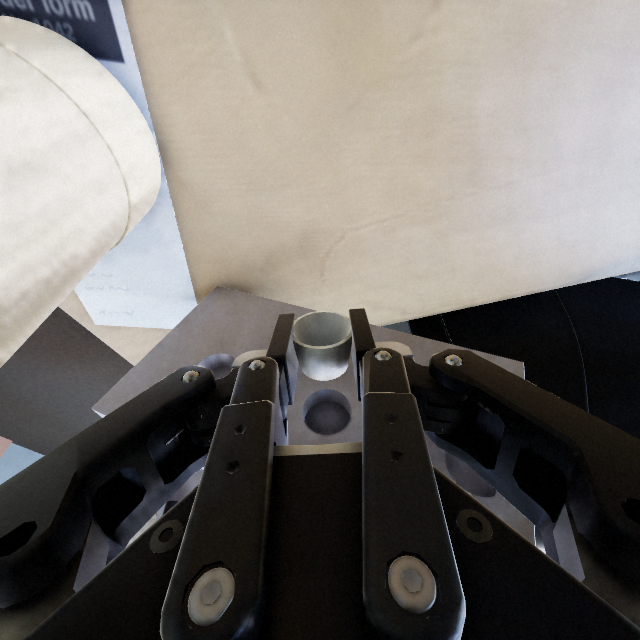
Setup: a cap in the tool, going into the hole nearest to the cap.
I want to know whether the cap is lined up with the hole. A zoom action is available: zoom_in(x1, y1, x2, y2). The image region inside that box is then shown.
zoom_in(270, 300, 430, 460)
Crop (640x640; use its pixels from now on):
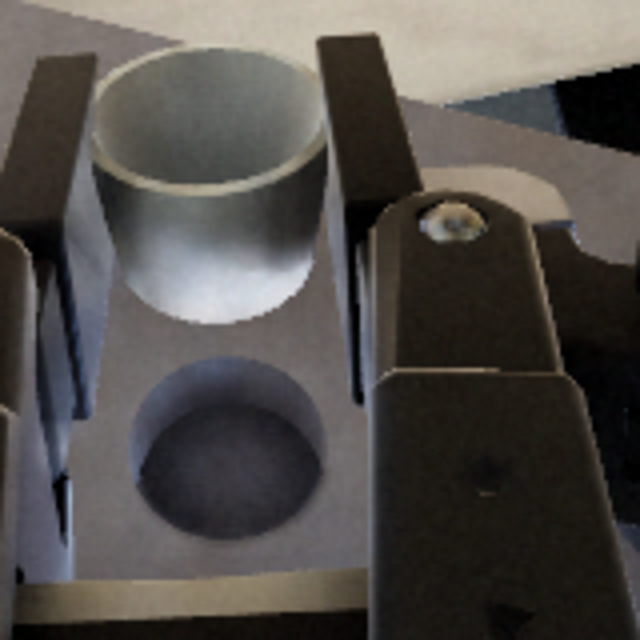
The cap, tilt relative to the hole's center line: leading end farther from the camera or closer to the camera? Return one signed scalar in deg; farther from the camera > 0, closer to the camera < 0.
-11
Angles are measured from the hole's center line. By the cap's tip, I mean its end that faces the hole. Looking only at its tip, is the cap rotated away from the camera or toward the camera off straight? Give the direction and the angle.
Toward the camera, 11°
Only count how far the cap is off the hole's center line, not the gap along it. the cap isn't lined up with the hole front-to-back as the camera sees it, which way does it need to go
forward, toward the camera
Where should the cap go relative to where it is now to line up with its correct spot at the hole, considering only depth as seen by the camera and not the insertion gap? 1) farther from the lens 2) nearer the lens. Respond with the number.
2
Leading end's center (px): (217,257)
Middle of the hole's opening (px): (227,443)
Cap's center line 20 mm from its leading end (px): (206,113)
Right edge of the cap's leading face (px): (314,249)
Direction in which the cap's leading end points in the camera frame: [0.06, 0.82, 0.56]
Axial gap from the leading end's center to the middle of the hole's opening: 32 mm
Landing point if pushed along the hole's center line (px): (228,403)
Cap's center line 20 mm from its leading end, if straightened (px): (208,137)
